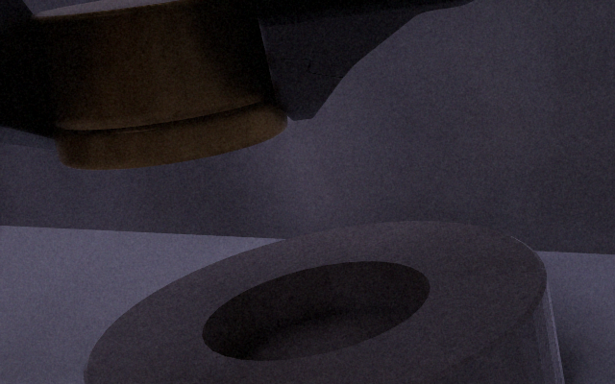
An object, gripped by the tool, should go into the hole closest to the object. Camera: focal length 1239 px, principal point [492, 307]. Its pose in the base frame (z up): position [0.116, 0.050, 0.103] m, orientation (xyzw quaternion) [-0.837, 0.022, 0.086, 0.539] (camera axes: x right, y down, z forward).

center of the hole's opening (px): [316, 307]
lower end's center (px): [176, 144]
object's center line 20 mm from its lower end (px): [151, 23]
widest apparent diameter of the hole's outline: 233 px
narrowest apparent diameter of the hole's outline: 85 px
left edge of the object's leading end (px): [59, 163]
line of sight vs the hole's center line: 68°
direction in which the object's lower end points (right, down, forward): [0.12, 0.94, 0.32]
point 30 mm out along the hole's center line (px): [274, 140]
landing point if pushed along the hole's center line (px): [222, 307]

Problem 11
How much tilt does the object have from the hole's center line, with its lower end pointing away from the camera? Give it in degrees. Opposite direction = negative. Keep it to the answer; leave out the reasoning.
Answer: -4

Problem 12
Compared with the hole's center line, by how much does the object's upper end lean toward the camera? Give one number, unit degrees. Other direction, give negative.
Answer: -4

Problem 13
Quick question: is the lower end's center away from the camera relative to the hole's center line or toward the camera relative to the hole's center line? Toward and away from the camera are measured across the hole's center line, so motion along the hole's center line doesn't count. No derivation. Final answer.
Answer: away

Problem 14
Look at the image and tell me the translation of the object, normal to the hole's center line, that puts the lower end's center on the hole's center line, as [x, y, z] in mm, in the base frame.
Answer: [18.4, -5.8, 0.0]

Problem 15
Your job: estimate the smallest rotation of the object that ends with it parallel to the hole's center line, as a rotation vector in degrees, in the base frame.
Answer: [5, -2, 0]

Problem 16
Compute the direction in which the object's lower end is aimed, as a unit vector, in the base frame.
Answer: [-0.04, -0.09, -0.99]

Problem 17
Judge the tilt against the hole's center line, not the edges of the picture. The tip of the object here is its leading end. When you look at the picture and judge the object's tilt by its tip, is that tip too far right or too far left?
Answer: The tip is too far left.

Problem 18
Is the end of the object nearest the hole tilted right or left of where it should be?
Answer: left
